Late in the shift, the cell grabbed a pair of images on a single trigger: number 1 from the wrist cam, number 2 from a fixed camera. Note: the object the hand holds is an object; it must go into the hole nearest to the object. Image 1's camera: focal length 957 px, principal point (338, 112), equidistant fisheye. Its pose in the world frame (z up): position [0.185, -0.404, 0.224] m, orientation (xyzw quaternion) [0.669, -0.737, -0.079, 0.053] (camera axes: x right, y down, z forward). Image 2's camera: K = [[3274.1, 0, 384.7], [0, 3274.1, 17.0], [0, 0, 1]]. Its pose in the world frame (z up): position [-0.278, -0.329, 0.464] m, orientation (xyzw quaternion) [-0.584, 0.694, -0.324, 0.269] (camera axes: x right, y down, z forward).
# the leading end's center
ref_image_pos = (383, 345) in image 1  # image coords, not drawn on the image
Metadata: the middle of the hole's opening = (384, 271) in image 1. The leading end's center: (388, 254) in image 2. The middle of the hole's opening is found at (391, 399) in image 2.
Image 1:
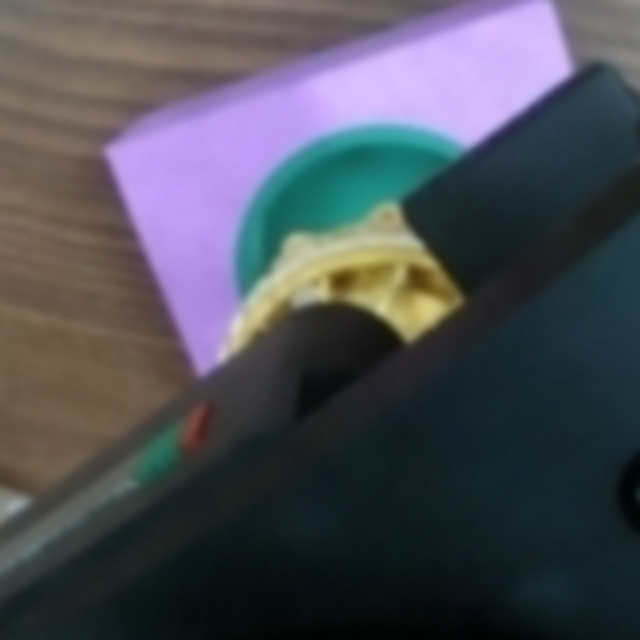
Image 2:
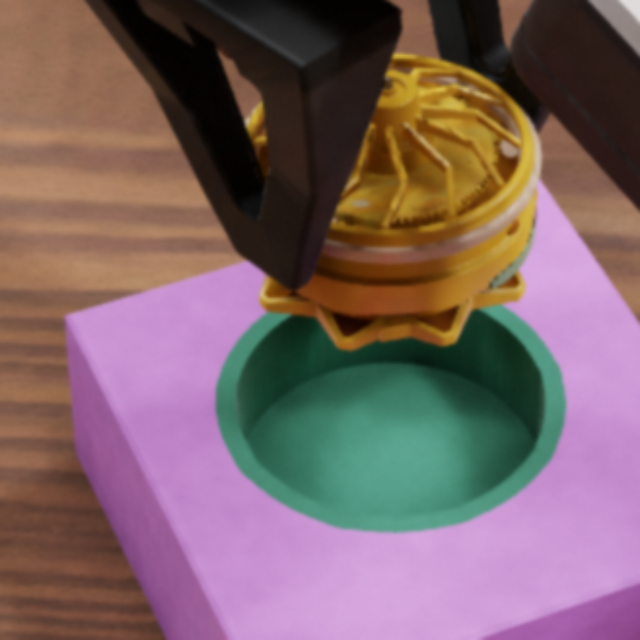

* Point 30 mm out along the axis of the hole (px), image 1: (387, 329)
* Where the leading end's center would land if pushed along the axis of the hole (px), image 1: (380, 272)
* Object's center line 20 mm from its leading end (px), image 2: (388, 164)
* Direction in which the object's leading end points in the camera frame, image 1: [0.03, -0.13, 0.99]
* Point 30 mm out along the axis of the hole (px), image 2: (392, 278)
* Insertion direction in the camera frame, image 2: [0.00, 0.76, 0.65]
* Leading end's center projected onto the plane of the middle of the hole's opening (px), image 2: (387, 400)
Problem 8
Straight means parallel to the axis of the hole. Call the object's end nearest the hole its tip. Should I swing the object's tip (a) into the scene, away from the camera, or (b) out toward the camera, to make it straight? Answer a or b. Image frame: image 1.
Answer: b
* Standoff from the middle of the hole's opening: 36.1 mm
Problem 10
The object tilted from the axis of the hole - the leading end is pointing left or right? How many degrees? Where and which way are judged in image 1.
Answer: 0°
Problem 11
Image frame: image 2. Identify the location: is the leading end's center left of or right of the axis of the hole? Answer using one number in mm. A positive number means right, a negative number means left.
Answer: -0.7
